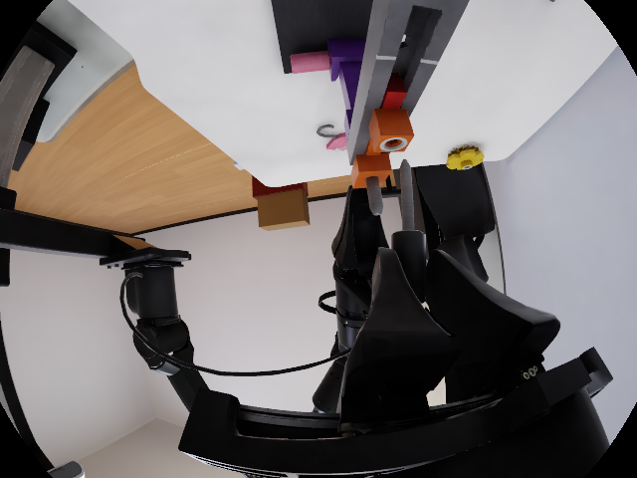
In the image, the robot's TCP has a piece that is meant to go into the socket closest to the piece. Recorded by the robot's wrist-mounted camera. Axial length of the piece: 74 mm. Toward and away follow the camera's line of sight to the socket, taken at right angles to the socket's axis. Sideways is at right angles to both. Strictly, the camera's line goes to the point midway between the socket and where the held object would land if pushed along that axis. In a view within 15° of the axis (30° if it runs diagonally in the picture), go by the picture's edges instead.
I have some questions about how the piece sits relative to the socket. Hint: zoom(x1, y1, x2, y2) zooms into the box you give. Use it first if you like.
zoom(340, 120, 440, 220)
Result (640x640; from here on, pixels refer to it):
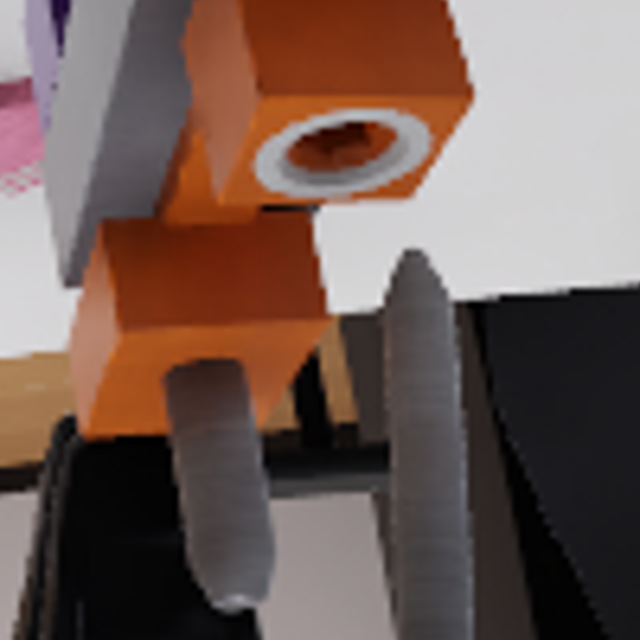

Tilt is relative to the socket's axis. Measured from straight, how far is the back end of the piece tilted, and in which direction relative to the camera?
4.6°, toward the camera

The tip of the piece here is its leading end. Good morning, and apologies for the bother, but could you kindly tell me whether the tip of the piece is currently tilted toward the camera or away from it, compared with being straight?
Away
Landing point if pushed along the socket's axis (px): (395, 178)
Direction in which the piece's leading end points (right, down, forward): [0.05, -0.99, 0.16]
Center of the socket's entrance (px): (343, 154)
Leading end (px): (412, 250)

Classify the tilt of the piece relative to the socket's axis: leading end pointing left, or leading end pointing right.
Right

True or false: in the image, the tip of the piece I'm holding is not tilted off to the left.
True
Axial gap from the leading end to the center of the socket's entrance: 7 mm
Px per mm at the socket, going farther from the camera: 5.6
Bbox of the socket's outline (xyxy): [282, 124, 403, 183]

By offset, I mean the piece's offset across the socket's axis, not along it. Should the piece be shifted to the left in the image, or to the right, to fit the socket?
It should be shifted to the left.

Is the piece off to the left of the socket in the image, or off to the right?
It's off to the right.

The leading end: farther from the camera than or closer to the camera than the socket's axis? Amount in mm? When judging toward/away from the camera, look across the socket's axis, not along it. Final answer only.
Farther, 6 mm

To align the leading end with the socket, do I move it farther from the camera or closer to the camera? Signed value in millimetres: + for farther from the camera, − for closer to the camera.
-6
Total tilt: 8.7°
